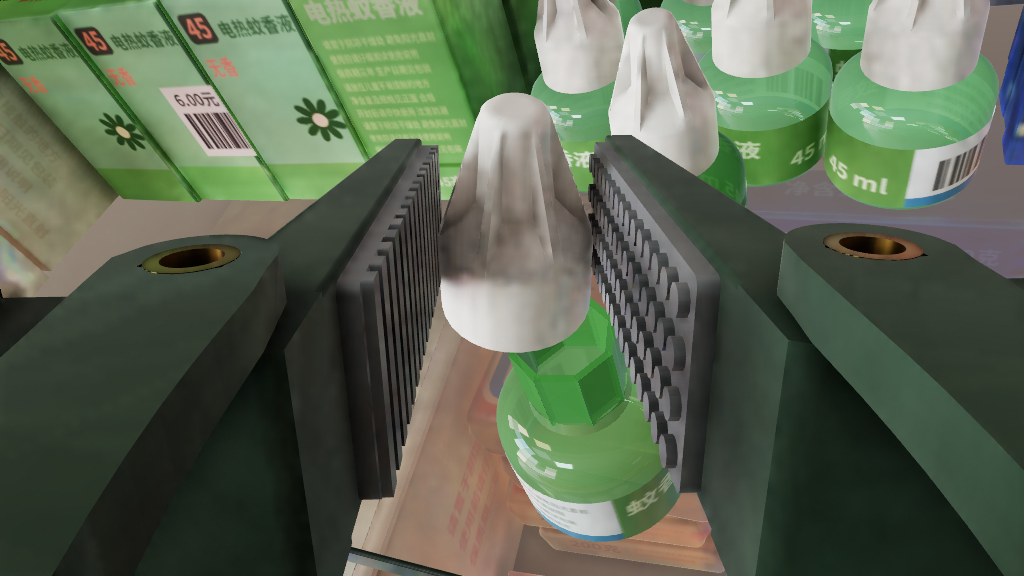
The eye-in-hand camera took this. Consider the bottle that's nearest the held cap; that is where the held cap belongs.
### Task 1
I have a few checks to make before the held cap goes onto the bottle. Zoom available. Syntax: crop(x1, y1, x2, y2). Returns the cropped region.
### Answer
crop(290, 10, 730, 450)
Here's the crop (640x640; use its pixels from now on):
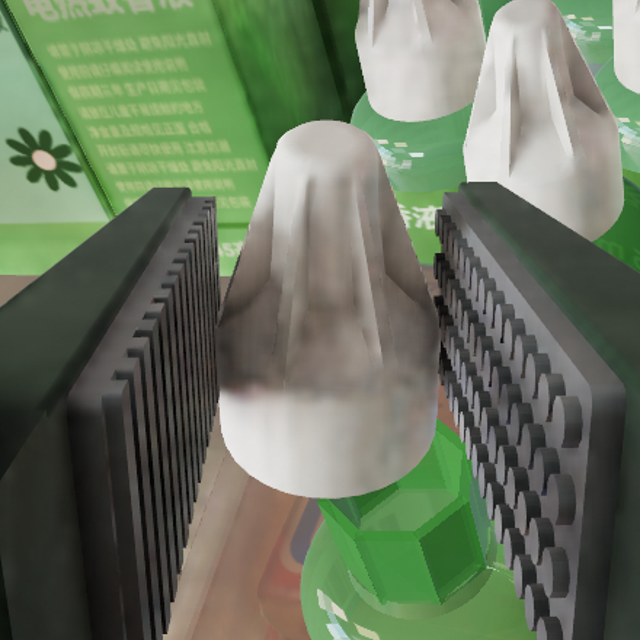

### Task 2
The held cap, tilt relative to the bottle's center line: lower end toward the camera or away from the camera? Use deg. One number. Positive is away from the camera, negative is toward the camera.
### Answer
-1

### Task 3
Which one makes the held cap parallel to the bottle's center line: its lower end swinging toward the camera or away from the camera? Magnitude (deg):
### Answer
away, 1 degree

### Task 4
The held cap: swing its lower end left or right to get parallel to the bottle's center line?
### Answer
right

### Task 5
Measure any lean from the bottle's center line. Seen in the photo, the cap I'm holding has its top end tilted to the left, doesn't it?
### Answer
No

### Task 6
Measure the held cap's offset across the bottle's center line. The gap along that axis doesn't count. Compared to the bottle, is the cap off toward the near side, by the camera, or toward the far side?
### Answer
Toward the far side, 3.6 mm.

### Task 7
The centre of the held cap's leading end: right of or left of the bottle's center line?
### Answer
left

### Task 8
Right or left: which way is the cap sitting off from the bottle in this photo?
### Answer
left
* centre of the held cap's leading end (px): x=328, y=418
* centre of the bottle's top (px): x=394, y=475
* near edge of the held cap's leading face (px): x=356, y=497
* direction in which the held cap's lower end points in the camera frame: [0.01, 0.72, 0.70]

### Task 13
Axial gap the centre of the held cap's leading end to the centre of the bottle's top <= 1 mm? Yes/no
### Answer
no
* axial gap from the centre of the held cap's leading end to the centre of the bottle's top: 11.0 mm
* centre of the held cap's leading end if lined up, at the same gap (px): x=376, y=423
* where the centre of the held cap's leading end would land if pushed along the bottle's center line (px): x=349, y=469
